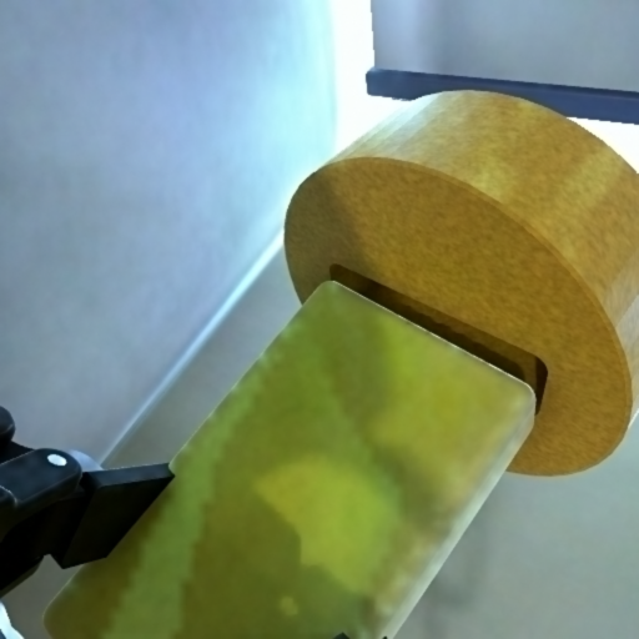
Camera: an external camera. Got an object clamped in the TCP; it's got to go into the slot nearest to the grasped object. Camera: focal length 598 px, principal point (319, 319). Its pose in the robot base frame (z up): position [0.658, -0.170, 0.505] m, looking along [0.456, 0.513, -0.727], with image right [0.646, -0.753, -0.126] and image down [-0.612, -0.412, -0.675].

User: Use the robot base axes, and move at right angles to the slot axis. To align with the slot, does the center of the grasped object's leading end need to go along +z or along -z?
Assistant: -z
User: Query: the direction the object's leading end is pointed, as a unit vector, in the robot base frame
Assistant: [0.97, -0.02, 0.23]
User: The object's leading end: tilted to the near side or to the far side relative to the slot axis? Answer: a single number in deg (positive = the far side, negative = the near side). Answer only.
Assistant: -13
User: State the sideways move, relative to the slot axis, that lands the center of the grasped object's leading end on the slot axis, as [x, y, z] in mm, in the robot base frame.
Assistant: [0.0, 2.5, -2.0]
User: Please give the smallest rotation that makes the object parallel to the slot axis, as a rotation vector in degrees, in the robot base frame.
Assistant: [0, 13, 1]
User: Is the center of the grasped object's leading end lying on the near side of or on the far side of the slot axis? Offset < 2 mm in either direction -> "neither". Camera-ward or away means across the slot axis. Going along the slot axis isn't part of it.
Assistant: near side
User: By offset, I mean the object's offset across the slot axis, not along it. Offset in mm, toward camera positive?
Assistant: 2.9 mm
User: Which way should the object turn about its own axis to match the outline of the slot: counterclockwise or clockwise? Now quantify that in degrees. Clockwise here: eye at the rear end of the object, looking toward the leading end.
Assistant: counterclockwise, 2 deg
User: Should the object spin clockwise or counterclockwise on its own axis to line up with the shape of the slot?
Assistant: counterclockwise
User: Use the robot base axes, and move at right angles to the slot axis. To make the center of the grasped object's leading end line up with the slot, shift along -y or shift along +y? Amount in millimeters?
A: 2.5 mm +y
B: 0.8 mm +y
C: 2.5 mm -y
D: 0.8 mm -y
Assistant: A
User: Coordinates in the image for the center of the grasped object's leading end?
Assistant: (427, 342)
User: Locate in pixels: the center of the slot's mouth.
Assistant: (426, 335)
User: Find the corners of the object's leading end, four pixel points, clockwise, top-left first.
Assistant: (328, 273), (539, 385), (535, 418), (344, 311)
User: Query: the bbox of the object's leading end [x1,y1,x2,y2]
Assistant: [328, 273, 539, 418]
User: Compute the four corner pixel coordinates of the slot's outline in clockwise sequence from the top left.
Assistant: (327, 259), (550, 362), (537, 421), (337, 317)
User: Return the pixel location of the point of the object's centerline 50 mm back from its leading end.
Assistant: (314, 491)
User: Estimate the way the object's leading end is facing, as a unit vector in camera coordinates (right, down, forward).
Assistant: [0.62, -0.74, 0.27]
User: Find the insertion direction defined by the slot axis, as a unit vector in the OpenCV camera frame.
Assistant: [0.65, -0.61, 0.46]
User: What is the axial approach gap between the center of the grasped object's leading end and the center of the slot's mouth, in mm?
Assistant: 3.4 mm
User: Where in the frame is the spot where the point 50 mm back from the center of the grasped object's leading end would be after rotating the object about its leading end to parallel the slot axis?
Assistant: (308, 476)
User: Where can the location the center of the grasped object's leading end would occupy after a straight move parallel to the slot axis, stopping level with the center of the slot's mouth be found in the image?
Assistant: (434, 335)
